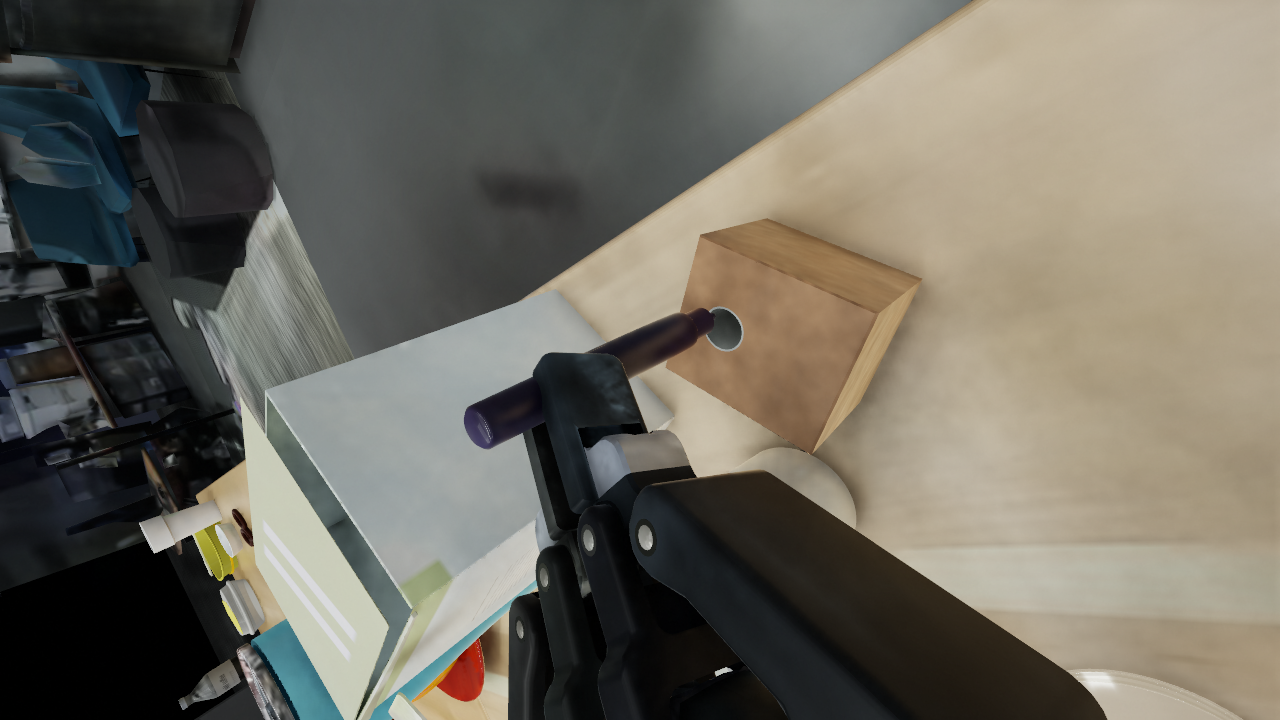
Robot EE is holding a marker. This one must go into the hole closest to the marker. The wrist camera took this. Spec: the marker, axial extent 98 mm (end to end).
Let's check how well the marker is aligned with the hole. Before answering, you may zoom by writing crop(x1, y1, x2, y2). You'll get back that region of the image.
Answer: crop(640, 220, 790, 370)
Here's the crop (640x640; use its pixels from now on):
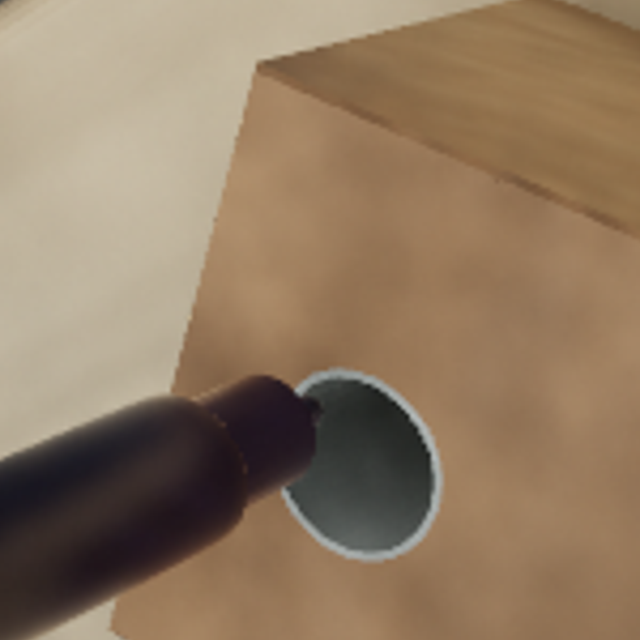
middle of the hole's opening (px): (354, 466)
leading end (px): (314, 407)
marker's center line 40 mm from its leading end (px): (12, 556)
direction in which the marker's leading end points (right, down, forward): [0.62, -0.31, 0.72]
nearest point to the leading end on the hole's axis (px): (345, 470)
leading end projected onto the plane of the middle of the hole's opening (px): (323, 403)
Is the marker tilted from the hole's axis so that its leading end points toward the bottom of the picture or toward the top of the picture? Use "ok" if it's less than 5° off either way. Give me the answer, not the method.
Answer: ok
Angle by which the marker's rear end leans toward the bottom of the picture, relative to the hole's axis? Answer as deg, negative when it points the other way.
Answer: 0.8
